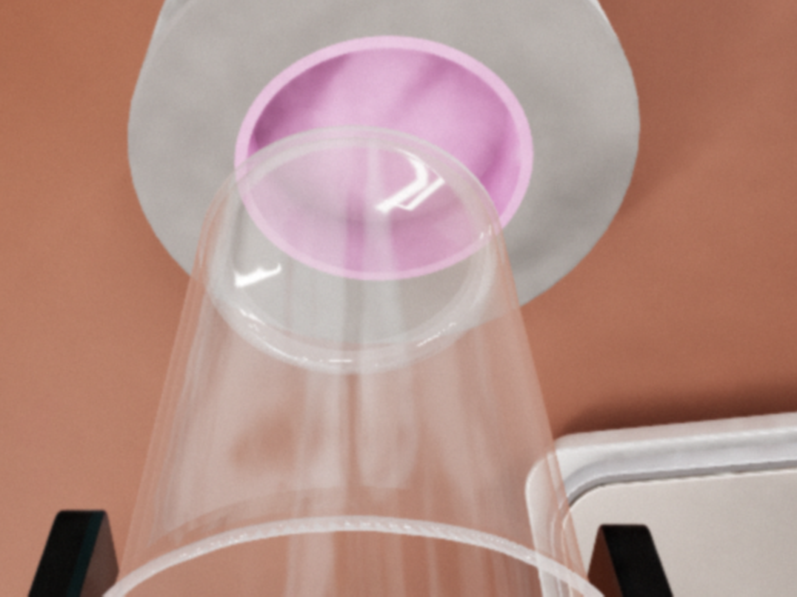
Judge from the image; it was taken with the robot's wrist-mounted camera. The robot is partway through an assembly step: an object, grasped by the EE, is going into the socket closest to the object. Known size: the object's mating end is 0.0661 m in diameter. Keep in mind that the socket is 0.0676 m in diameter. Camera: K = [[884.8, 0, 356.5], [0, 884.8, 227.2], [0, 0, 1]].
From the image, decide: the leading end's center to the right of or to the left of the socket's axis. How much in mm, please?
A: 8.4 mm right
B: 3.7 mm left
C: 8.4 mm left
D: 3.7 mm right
C
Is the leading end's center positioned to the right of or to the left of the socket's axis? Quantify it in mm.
Left, 8.4 mm
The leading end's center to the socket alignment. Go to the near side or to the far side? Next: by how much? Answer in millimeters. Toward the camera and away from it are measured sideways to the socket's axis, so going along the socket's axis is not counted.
Near side, 0.2 mm
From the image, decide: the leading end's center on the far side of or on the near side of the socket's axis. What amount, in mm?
Far side, 0.2 mm
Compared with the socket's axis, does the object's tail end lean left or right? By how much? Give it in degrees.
Left, 1°
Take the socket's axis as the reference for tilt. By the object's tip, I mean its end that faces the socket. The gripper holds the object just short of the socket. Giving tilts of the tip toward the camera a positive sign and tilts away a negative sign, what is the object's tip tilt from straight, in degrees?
-5°
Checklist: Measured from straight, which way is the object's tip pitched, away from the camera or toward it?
The tip is pitched 5° away from the camera.
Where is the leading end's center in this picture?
(352, 251)
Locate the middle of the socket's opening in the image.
(384, 171)
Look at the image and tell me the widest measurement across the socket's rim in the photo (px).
275 px
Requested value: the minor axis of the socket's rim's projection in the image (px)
223 px
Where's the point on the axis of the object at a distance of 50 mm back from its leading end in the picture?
(352, 421)
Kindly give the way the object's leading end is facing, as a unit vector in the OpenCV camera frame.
[0.00, -0.57, 0.82]
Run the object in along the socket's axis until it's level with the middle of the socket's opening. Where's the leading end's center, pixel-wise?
(349, 173)
